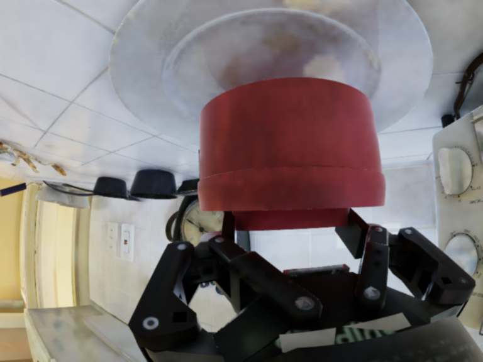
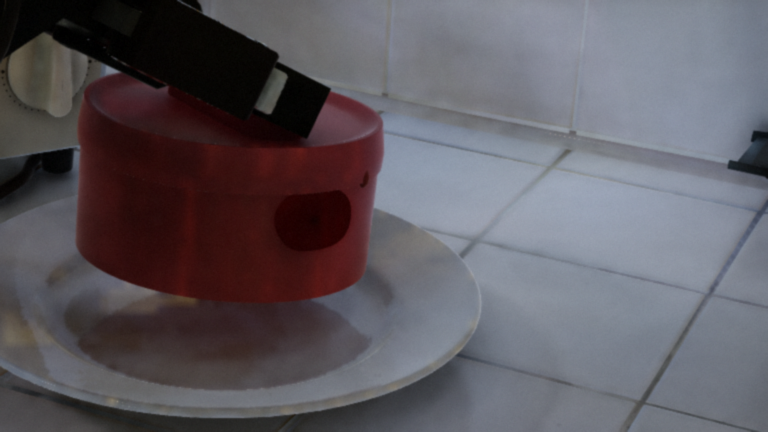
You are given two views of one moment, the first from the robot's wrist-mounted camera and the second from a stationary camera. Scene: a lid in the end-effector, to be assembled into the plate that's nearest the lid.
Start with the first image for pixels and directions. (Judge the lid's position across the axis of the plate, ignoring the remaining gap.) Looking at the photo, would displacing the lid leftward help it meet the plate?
Yes
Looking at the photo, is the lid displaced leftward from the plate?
No
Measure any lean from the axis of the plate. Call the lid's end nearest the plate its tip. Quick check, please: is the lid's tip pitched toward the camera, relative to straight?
Yes
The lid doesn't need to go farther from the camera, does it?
No, it doesn't.
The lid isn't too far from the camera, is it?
Yes, it is.
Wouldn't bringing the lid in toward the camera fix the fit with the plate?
Yes
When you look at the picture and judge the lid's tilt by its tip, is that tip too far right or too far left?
The tip is too far left.
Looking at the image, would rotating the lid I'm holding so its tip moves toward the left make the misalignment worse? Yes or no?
Yes
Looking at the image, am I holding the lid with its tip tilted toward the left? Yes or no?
Yes
